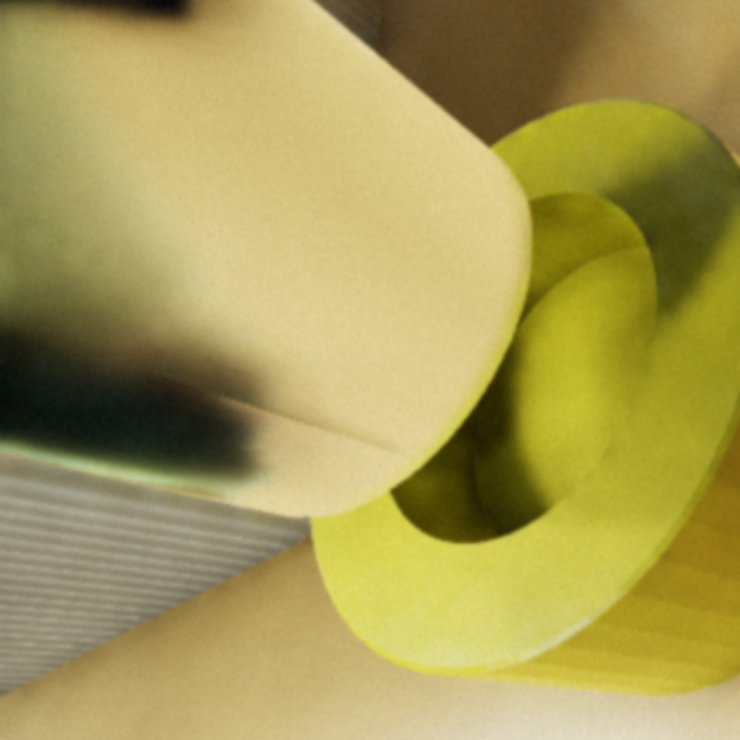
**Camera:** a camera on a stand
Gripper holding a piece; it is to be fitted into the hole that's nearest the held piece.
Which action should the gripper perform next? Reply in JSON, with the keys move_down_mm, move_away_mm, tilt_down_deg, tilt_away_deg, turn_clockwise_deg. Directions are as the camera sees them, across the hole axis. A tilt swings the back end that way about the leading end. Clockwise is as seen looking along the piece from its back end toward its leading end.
{"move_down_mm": -2.9, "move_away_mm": 4.1, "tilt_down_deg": 2, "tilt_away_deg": -3, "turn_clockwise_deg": 0}
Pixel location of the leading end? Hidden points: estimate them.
(405, 334)
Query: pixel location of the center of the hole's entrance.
(508, 357)
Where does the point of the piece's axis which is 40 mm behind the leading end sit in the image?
(46, 157)
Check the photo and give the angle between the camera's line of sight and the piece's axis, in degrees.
62 deg
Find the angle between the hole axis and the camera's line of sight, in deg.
53 deg
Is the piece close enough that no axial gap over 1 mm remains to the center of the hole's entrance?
no
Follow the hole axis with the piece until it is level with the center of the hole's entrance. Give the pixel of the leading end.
(515, 382)
